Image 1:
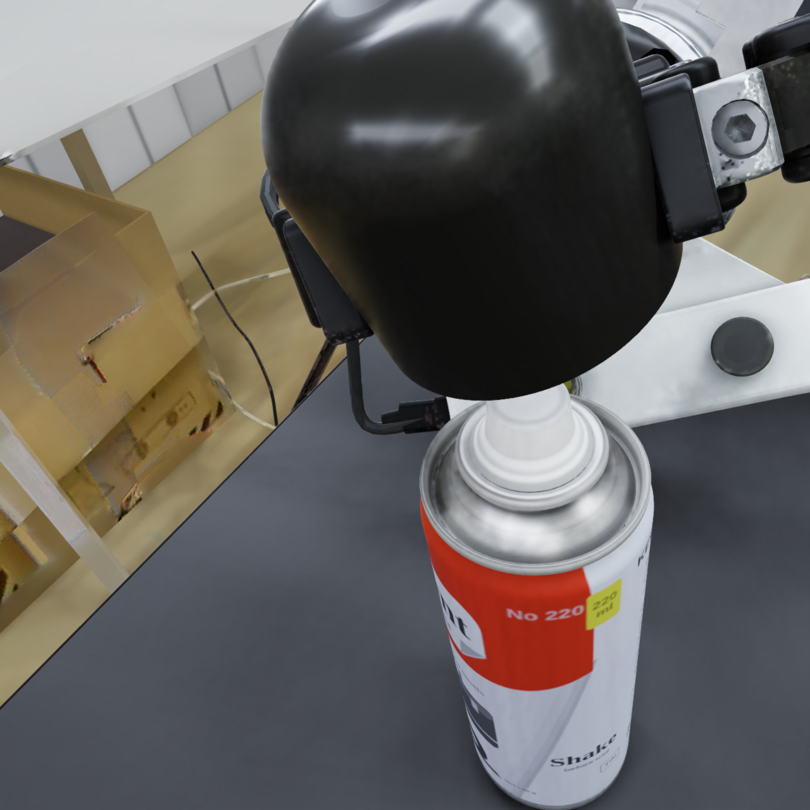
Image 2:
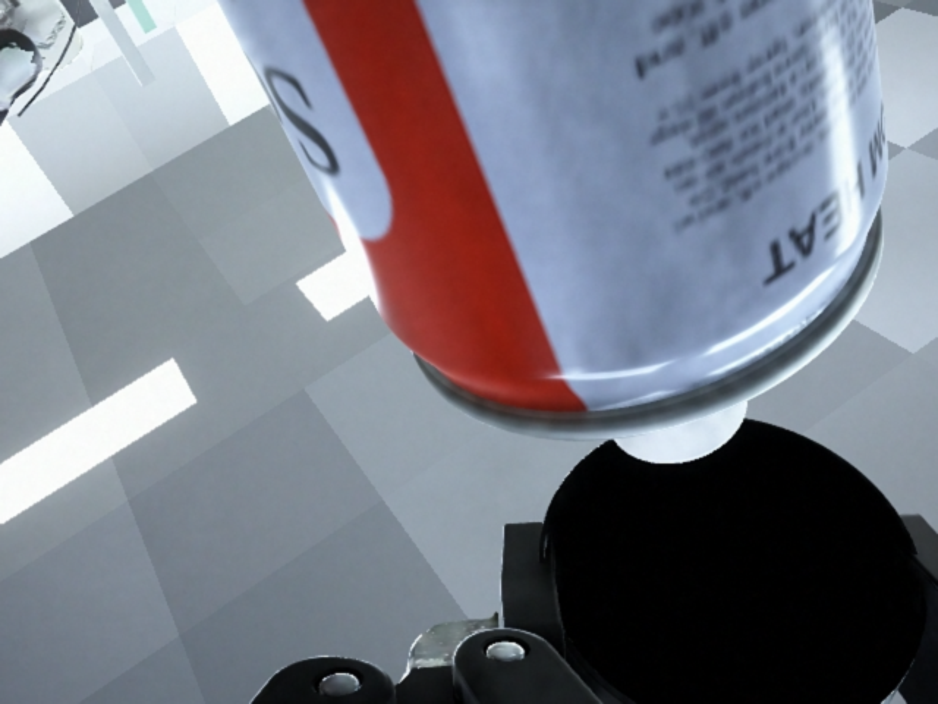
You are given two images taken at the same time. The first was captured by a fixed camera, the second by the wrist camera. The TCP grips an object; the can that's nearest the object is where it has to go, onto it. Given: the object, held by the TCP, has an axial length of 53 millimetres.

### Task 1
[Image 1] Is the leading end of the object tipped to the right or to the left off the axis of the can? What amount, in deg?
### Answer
right, 17 degrees
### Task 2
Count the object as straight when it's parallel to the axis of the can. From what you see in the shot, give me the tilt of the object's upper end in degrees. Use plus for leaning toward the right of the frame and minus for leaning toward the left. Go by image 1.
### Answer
-17°
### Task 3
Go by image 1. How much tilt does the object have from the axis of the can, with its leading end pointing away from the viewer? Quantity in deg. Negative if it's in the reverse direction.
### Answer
5
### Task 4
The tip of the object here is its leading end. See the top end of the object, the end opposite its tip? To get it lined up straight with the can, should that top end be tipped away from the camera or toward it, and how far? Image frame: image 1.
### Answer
Away from the camera, 5 degrees.
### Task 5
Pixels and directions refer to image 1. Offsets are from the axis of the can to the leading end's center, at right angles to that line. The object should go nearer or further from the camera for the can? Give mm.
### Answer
Further, 2 mm.
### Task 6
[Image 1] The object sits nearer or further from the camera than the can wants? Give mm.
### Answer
Nearer, 2 mm.
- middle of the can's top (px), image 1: x=527, y=396
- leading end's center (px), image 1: x=522, y=275
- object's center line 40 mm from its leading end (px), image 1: x=423, y=74
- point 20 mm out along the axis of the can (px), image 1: x=522, y=320
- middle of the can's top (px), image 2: x=678, y=414
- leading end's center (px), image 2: x=727, y=558
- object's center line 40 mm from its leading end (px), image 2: x=696, y=689
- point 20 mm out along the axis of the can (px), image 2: x=710, y=517
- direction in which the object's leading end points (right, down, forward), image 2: [-0.05, -0.69, -0.73]
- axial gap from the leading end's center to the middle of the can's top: 31 mm
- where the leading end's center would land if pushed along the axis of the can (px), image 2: x=681, y=404
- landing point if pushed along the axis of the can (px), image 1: x=530, y=402
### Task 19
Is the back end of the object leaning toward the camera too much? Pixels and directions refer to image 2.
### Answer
No
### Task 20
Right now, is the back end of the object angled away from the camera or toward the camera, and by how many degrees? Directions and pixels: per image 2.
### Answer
Away from the camera, 7 degrees
